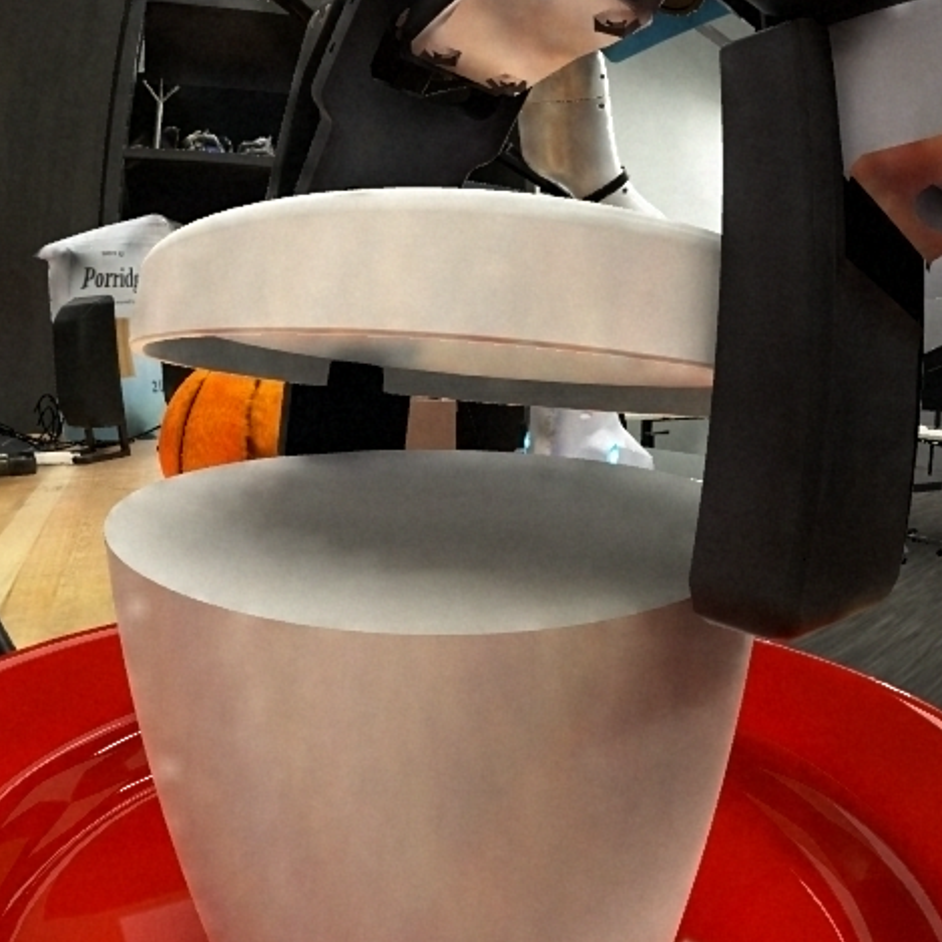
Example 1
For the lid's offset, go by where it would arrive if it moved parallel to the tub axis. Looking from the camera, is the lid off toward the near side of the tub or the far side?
Far side

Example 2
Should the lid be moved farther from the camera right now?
No

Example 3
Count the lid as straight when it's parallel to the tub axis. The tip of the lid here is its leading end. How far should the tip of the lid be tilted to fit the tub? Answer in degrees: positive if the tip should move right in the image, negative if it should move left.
+4°

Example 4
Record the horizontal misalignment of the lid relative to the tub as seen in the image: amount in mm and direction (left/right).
6 mm right

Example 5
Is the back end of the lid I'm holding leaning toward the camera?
No.

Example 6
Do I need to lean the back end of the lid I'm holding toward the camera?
Yes.
